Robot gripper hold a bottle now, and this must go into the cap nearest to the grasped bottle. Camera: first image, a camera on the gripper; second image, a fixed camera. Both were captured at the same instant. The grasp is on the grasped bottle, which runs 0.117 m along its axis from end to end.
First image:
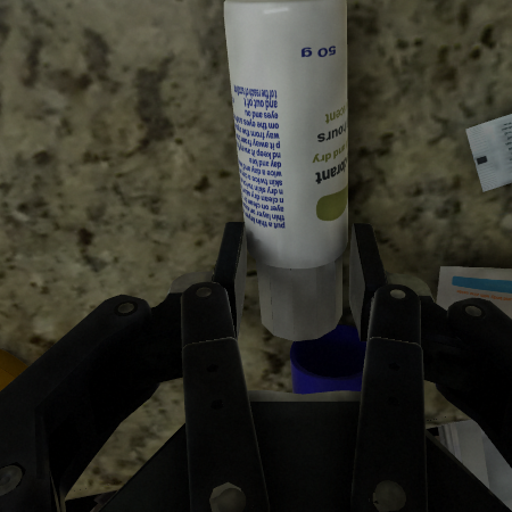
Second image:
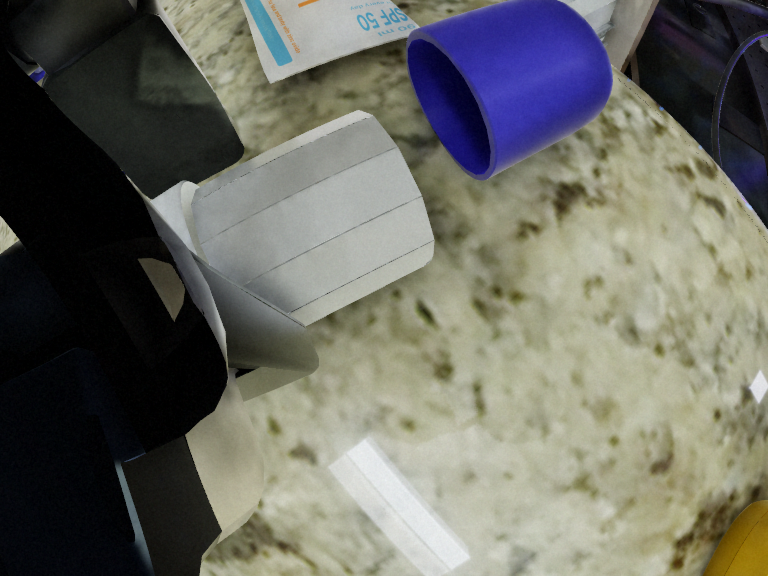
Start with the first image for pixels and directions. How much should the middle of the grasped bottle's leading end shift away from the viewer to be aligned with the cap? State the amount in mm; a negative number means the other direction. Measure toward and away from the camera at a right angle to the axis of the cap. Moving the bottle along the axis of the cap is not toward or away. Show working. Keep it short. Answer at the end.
The first image: leading end at (301, 311), cap at (334, 349)
The second image: leading end at (392, 187), cap at (446, 108)
Let g be the gap along the axis, d the offset away from the first image's camera, and s the offset to the right in the first image
s ≈ -13.1 mm
In the first image it looks 14.1 mm out along the axis: 0.79 g + 0.61 d + 0.02 s = 14.1
In the second image it looks 9.3 mm across the axis (down is positive): 0.55 d - 0.84 s = 9.3
Solving: g = 20.6 mm, d = -3.1 mm
Final answer: 3.1

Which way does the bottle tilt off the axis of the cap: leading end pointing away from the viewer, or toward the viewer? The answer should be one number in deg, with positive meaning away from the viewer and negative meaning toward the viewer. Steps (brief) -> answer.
Leading end at (301, 311)
50 mm back along its center line: (295, 200)
If it were straight, that would be at (296, 192)
The difference has a component of 6.2 px toward the viewer
At about 0.97 px/mm, that's 6.2 / 0.97 = 6.4 mm
Its rear end leans asin(6.4 / 50) = 7° that way, so its leading end points away from the viewer
Final answer: 7
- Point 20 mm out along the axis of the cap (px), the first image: (333, 307)
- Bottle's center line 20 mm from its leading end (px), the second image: (297, 233)
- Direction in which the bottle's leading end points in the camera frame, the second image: [0.89, -0.46, 0.09]
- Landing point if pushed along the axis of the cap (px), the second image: (480, 142)
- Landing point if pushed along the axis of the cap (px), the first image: (302, 354)

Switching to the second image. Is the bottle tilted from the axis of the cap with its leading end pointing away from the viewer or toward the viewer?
Away
